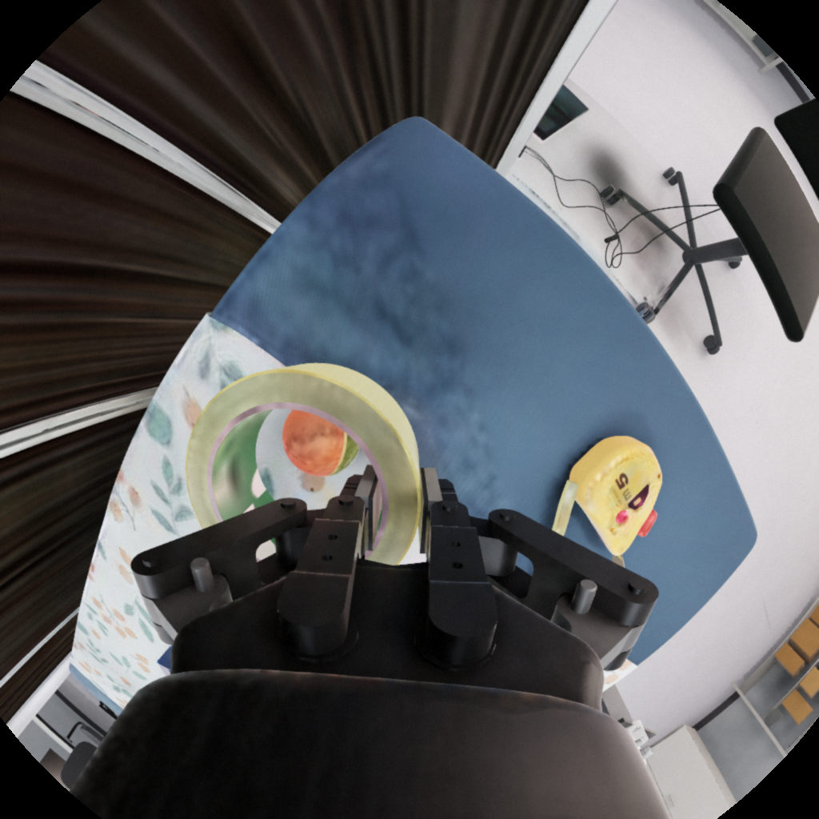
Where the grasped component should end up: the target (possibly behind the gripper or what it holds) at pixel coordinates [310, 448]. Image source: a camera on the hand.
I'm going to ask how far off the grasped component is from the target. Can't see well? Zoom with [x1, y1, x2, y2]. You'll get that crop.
[180, 260, 480, 560]
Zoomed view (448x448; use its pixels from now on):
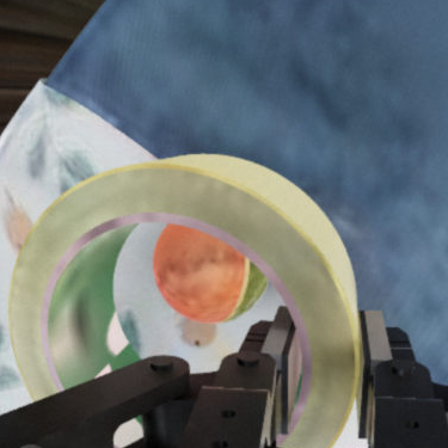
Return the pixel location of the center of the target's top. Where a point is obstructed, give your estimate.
(194, 282)
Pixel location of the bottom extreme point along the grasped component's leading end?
(220, 428)
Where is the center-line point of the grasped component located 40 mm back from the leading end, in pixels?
(173, 348)
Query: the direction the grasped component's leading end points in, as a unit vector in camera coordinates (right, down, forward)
[0.01, -0.18, 0.98]
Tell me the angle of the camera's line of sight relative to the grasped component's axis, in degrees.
24 degrees
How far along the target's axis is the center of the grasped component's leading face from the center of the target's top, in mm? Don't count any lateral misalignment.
10.3 mm
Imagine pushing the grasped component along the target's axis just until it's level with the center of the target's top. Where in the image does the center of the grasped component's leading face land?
(215, 293)
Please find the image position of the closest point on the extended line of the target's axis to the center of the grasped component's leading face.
(186, 290)
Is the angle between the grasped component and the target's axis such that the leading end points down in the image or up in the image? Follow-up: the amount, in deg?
down, 1 degree
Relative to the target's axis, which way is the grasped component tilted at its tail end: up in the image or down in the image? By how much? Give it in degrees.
up, 1 degree
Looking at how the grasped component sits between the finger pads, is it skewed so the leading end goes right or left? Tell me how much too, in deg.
0 degrees
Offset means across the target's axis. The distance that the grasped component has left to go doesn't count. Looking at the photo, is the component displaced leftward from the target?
No
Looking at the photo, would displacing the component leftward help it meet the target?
Yes
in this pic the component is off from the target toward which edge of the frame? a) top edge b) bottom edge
b
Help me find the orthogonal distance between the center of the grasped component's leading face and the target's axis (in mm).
9.0 mm
